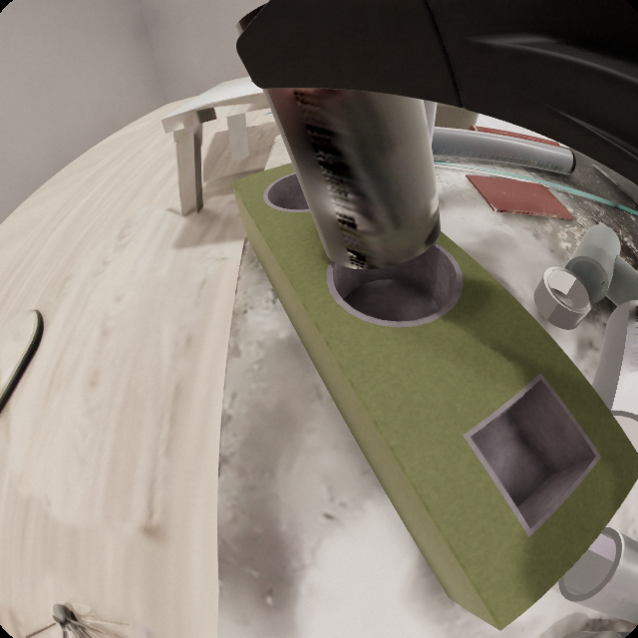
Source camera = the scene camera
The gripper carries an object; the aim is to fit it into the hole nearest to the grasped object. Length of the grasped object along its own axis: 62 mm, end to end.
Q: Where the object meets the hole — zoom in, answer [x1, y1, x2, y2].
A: [200, 20, 580, 400]
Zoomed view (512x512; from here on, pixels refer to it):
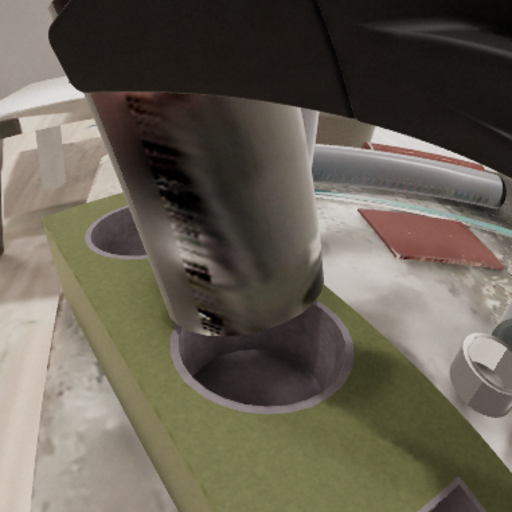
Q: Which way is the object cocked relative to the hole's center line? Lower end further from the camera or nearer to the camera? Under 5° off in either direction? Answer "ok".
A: ok
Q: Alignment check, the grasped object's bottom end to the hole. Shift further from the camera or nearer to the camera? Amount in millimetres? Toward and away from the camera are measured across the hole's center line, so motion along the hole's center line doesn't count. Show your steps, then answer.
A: Lower end at (244, 285), hole at (264, 339)
Gap along the axis ≈ 7.7 mm
Pushed straight in, it lands at (242, 313)
Its miss has a component of 23.8 px further from the camera
Scale that way ≈ 3.05 px/mm
Offset = 23.8 / 3.05 = 7.8 mm
Final answer: 7.8 mm nearer
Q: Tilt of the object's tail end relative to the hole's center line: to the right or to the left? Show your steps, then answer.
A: Lower end at (244, 285)
30 mm back along its center line: (210, 148)
If it were straight, that would be at (248, 147)
The difference has a component of 39.2 px to the left
At about 5.81 px/mm, that's 39.2 / 5.81 = 6.7 mm
Its tail end leans asin(6.7 / 30) = 13° that way, so its lower end points to the right
Final answer: Left
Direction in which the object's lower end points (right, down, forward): [0.30, 0.65, 0.69]
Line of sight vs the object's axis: 58°
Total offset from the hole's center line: 9.3 mm
